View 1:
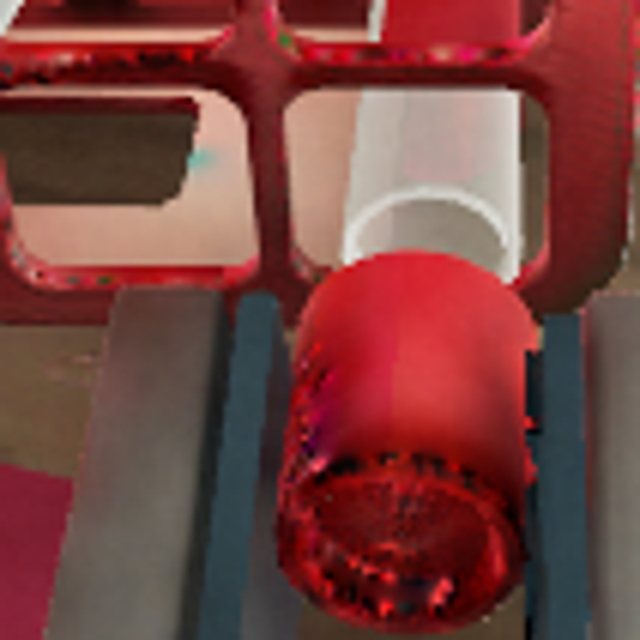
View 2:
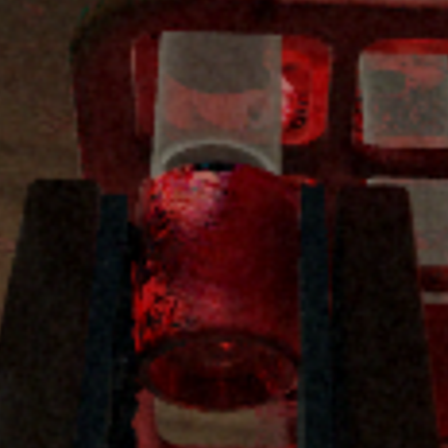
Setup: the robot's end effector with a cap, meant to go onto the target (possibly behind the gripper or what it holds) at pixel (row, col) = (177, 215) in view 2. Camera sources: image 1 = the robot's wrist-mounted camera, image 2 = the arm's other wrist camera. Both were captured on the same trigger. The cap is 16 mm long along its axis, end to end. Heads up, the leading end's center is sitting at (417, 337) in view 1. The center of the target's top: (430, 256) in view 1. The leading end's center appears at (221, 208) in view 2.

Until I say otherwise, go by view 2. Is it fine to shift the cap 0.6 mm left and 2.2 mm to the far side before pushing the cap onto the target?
Yes. It's already straight, so go ahead.
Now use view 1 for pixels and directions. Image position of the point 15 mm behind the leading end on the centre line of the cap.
(401, 536)
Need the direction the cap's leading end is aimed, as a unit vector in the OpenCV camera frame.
[0.08, -0.53, 0.85]
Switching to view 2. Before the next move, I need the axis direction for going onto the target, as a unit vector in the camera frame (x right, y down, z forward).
[-0.02, -0.85, 0.53]
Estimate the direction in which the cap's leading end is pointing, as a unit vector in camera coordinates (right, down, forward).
[-0.04, -0.86, 0.51]
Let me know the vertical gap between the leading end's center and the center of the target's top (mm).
4.9 mm
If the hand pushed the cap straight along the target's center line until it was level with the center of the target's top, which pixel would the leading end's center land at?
(222, 162)
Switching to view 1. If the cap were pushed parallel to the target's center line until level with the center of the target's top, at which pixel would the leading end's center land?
(420, 281)
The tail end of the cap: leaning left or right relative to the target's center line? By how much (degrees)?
left, 1°
